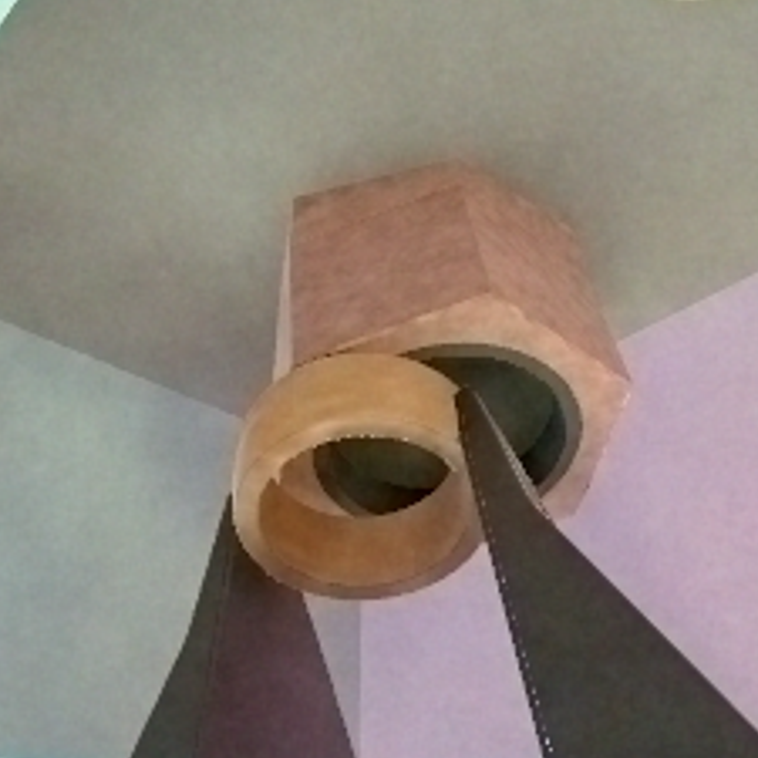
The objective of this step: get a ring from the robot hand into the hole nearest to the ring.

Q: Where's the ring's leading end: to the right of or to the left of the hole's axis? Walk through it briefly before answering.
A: Leading end at [361, 448], hole at [447, 447]
Gap along the axis ≈ 2.7 mm
Pushed straight in, it lands at [360, 437]
Its miss has a component of 84.8 px left
Scale that way ≈ 5.78 px/mm
Offset = 84.8 / 5.78 = 14.7 mm
Final answer: Left
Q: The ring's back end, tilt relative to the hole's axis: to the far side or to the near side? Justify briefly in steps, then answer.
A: If it were straight, the ring would be seen about 46° from end-on
It's seen about 42° from end-on
Its back end leans 46 - 42 = 4° to the near side, so its leading end points to the far side
Final answer: Near side
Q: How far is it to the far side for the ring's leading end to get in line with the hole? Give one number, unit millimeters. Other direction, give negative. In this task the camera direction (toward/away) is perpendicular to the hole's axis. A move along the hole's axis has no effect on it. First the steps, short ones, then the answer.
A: Leading end at [361, 448], hole at [447, 447]
Gap along the axis ≈ 2.7 mm
Pushed straight in, it lands at [360, 437]
Its miss has a component of 23.2 px to the near side
Scale that way ≈ 4.04 px/mm
Offset = 23.2 / 4.04 = 5.7 mm
Final answer: 5.7
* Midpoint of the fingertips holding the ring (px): [368, 460]
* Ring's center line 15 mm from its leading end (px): [364, 512]
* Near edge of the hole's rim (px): [438, 357]
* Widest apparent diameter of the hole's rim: 240 px
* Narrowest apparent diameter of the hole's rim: 166 px
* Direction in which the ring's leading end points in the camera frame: [-0.05, -0.59, 0.81]
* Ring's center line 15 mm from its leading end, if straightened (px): [368, 517]
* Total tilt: 5°
